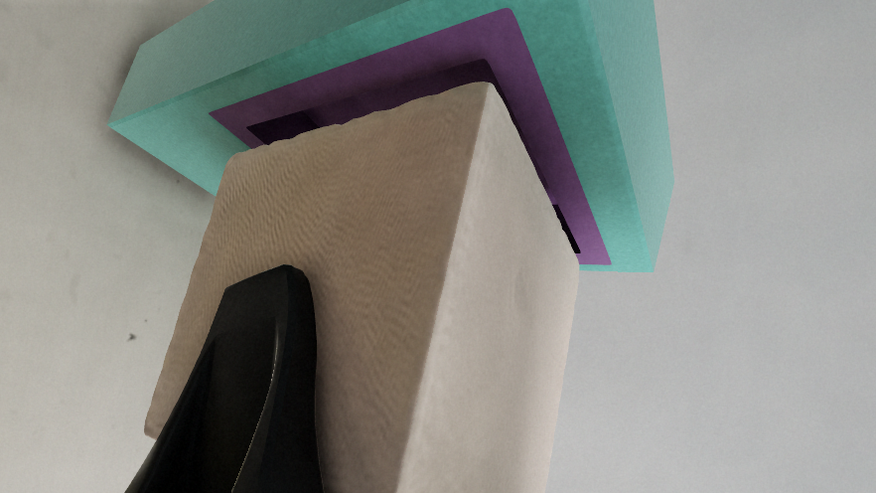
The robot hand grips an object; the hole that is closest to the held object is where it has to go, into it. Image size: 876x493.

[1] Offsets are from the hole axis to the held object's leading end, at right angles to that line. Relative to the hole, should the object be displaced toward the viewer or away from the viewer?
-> Away from the viewer
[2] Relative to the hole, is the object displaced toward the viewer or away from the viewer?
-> Toward the viewer
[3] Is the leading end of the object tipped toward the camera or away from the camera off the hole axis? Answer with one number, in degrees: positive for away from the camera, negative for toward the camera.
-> +2.7
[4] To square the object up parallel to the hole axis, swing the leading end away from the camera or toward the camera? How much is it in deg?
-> 2.7° toward
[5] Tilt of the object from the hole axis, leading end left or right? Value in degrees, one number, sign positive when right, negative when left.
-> -4.3
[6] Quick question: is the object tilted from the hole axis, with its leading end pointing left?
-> Yes
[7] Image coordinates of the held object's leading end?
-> (416, 211)
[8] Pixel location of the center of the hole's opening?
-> (420, 192)
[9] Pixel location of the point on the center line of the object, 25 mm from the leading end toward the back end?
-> (398, 289)
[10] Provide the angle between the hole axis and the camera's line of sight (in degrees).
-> 62.0
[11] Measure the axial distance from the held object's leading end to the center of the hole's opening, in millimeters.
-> 9.4
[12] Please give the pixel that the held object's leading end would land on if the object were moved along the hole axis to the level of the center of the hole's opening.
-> (424, 183)
